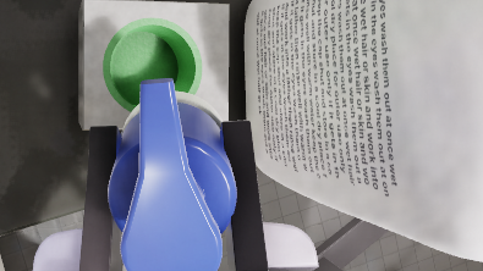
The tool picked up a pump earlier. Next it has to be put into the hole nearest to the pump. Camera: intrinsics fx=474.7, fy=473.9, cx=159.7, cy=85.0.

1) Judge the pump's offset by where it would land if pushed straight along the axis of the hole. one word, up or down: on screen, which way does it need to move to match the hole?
up

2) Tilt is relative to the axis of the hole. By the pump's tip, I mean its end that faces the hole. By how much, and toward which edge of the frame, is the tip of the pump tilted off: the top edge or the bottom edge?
13° toward the top edge

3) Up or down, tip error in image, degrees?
Up 13°

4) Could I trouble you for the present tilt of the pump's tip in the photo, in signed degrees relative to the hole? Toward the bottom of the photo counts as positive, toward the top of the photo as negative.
-13°

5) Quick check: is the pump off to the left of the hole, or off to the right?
It's off to the left.

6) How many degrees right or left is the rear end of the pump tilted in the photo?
14° left.
